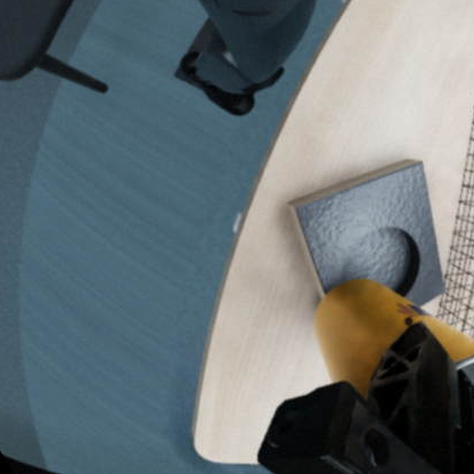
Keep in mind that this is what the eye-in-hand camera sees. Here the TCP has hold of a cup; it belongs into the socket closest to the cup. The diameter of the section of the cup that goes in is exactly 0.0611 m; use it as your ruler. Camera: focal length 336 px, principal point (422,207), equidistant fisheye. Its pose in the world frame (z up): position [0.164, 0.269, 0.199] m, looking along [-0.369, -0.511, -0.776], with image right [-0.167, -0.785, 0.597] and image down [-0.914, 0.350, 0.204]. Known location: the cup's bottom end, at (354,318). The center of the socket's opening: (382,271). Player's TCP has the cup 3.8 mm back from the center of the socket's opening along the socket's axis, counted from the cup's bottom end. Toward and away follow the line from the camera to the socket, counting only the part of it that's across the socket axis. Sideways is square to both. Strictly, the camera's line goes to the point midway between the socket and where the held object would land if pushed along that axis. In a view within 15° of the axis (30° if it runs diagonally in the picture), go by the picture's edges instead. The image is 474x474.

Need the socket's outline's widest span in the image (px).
91
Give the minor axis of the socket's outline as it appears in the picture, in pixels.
72
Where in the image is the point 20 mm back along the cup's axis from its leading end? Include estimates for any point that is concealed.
(366,333)
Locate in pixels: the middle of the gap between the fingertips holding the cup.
(425,337)
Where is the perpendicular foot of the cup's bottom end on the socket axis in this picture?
(385,273)
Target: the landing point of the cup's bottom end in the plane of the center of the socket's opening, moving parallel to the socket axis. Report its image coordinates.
(352,315)
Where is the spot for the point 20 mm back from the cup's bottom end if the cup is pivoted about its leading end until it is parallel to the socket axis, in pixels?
(369,332)
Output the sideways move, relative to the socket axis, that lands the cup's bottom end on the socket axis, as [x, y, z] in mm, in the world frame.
[20.9, -30.5, 0.0]
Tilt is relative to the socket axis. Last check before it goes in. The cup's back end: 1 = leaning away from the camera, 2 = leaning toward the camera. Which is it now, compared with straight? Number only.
2
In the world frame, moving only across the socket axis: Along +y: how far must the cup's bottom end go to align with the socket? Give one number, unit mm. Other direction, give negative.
-31
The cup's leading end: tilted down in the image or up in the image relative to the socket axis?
up
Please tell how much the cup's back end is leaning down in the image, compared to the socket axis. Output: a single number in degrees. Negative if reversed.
3.0
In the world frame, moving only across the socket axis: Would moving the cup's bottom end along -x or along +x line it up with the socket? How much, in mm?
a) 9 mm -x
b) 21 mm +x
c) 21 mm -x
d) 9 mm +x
b
